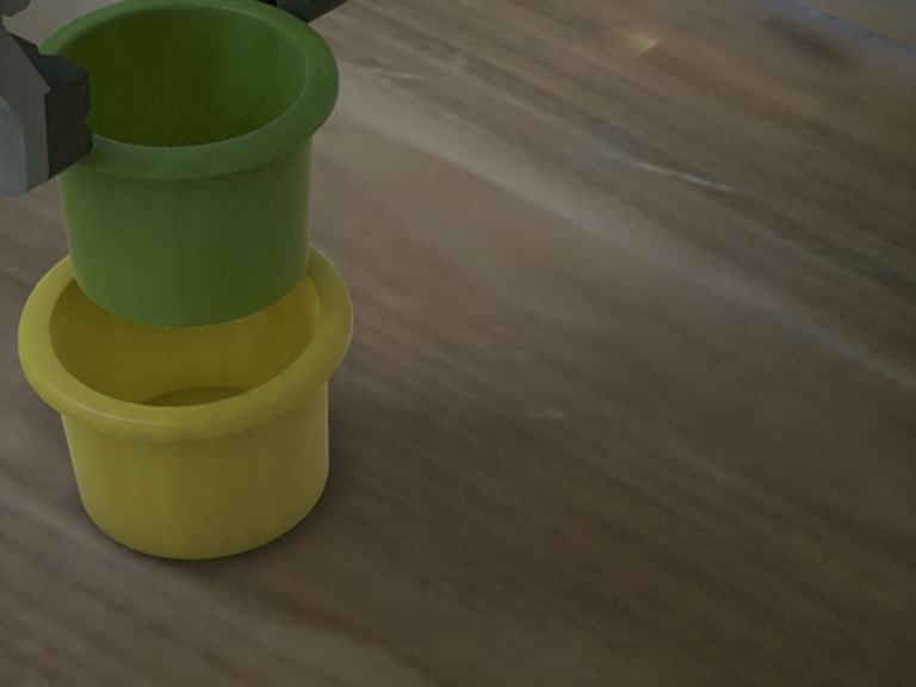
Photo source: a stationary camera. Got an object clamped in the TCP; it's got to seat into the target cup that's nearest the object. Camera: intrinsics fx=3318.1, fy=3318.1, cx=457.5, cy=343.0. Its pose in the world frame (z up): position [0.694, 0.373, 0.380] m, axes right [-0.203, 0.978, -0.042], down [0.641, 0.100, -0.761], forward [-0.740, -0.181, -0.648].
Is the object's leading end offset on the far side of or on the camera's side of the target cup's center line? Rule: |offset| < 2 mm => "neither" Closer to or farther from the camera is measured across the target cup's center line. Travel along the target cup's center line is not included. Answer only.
Far side
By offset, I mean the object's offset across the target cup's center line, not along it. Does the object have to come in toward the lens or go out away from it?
in
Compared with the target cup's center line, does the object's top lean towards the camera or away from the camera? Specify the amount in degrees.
Away, 2.6°
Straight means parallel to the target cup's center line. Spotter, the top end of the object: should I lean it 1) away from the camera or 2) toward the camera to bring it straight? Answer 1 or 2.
2
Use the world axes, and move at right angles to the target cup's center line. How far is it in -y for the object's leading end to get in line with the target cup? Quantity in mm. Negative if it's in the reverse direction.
-1.1
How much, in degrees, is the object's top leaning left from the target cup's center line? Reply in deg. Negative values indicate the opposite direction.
-2.4
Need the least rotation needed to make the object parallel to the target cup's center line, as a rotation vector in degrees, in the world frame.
[1, 3, 0]
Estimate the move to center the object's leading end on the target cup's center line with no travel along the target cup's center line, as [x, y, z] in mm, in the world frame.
[9.7, 1.1, 0.0]
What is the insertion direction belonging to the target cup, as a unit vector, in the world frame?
[0.00, 0.00, -1.00]
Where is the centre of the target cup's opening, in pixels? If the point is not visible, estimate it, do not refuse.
(184, 314)
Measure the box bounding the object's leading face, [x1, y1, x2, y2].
[72, 190, 309, 330]
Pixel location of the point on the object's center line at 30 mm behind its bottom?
(180, 106)
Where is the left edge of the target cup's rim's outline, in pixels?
(48, 331)
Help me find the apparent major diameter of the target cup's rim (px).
271 px
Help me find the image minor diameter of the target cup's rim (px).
172 px
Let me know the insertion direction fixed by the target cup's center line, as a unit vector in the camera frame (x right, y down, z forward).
[0.04, 0.76, 0.65]
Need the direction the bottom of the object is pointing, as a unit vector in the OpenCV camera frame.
[0.01, 0.79, 0.61]
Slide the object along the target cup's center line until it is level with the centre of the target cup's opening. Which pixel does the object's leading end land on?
(193, 277)
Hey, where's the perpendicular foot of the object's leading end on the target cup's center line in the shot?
(182, 296)
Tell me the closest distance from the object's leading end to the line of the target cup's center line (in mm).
9.8 mm
